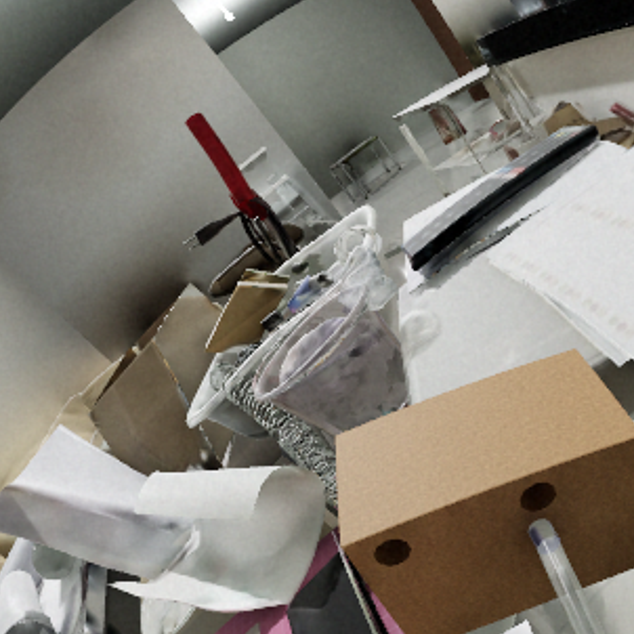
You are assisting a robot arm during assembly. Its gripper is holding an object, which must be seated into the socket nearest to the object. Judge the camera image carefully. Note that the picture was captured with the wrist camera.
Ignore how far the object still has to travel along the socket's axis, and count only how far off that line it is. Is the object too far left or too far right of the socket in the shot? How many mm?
Left, 3.8 mm

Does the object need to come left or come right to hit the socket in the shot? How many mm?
Right, 3.8 mm

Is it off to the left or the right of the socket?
left

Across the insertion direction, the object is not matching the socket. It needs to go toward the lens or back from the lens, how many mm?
Toward the lens, 9.4 mm.
